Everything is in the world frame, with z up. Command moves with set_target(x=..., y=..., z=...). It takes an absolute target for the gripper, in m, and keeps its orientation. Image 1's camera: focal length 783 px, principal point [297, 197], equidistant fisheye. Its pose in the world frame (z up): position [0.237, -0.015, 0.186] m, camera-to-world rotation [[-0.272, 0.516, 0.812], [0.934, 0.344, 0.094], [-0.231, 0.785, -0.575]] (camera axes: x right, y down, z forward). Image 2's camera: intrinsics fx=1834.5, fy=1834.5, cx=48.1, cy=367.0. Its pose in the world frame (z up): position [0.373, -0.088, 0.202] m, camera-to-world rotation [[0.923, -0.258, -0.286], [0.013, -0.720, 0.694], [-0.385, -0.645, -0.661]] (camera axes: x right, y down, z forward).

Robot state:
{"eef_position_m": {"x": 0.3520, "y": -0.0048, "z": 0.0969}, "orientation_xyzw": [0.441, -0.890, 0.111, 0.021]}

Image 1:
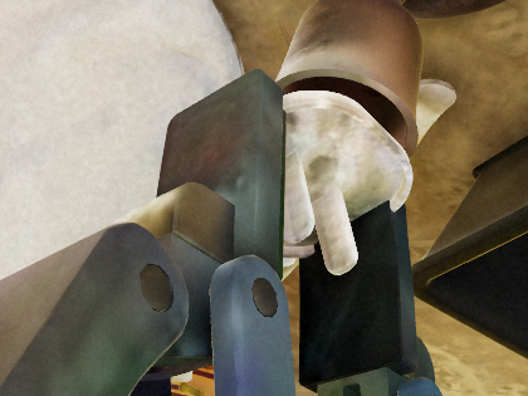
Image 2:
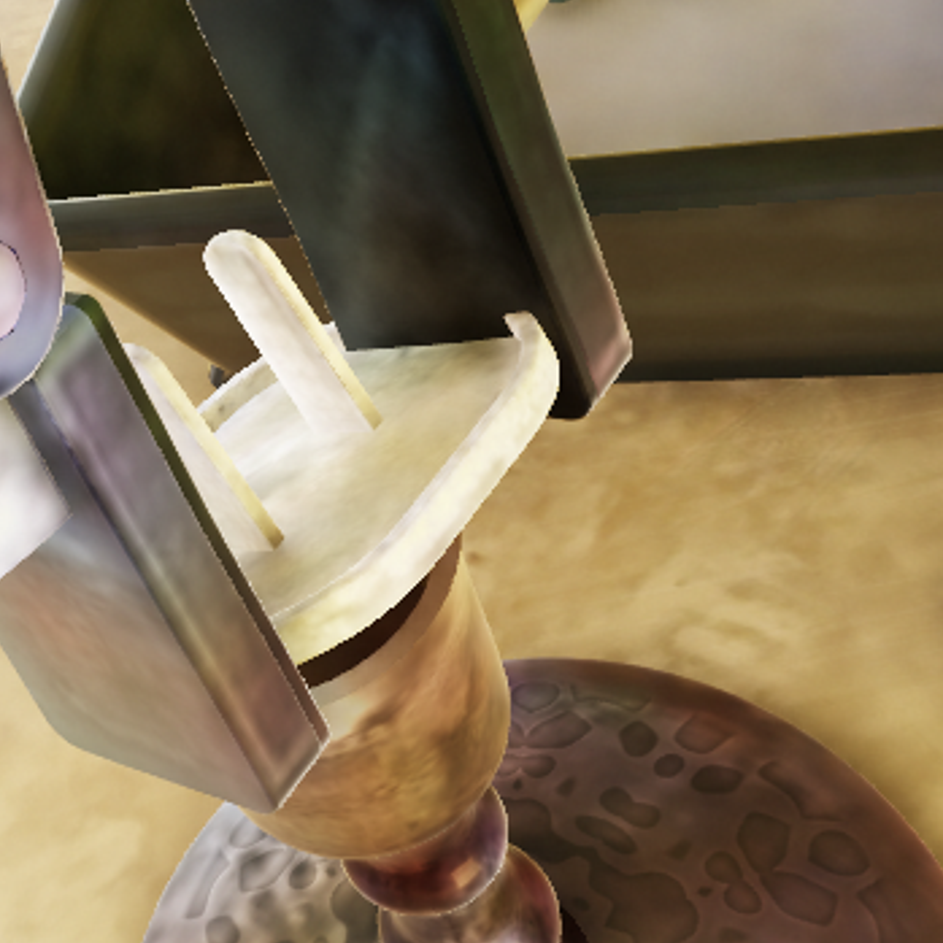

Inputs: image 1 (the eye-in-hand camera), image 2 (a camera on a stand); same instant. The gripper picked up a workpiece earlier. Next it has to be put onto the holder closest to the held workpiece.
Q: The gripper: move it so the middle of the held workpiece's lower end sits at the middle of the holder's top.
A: set_target(x=0.3465, y=-0.0018, z=0.0882)

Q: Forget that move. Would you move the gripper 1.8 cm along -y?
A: set_target(x=0.3520, y=-0.0228, z=0.0969)
